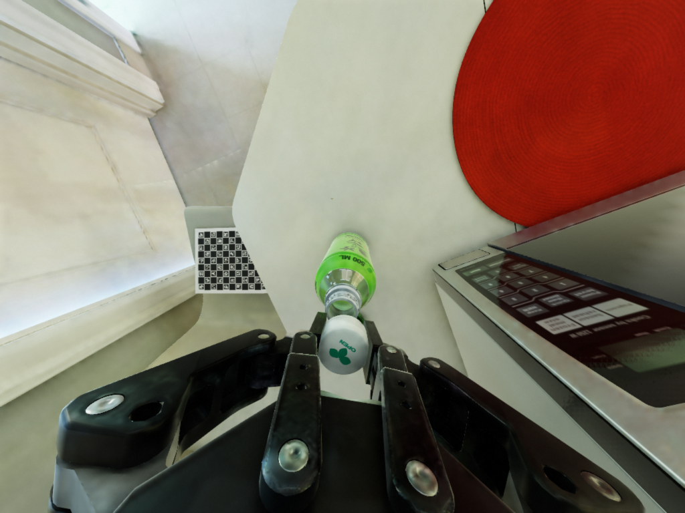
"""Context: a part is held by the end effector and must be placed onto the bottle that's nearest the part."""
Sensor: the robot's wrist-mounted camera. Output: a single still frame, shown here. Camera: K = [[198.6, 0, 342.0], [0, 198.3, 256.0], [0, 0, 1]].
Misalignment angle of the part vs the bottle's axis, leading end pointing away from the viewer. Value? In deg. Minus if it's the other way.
9
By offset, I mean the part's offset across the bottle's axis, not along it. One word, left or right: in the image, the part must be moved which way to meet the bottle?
left
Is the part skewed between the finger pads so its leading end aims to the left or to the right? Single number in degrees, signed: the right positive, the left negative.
0
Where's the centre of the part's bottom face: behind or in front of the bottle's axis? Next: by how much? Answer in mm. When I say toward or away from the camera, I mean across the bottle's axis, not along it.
1 mm behind
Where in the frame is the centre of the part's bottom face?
[343, 336]
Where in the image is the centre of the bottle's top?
[341, 312]
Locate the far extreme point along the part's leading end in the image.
[341, 357]
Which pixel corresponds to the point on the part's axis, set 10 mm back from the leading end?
[343, 344]
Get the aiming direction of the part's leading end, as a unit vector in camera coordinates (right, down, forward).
[0.02, -0.12, 0.99]
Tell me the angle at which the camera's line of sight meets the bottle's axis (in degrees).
31
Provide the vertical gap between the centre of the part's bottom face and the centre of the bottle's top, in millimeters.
27
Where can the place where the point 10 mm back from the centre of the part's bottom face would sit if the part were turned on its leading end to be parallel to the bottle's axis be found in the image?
[342, 347]
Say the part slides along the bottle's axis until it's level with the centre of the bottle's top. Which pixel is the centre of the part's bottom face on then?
[345, 313]
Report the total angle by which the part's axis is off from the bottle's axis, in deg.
9
